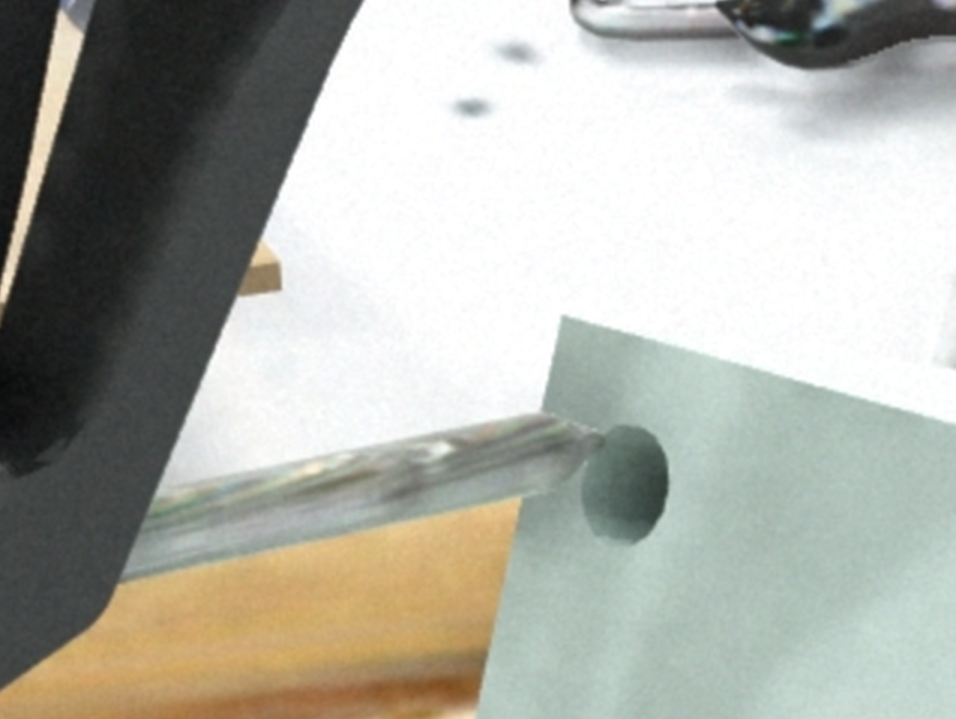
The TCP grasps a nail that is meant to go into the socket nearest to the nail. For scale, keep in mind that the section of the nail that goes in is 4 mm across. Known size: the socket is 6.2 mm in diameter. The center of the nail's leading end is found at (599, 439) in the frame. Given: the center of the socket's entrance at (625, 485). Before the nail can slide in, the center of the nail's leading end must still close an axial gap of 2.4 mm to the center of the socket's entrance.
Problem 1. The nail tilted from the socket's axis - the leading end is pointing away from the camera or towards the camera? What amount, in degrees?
12 degrees away
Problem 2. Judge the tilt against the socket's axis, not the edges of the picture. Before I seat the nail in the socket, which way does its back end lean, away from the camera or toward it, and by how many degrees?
Toward the camera, by 12 degrees.
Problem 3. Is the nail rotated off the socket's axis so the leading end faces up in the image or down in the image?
up
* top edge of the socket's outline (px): (633, 423)
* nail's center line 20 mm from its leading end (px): (358, 489)
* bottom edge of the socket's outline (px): (616, 548)
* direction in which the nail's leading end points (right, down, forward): [0.58, -0.11, 0.81]
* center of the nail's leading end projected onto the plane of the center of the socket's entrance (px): (634, 444)
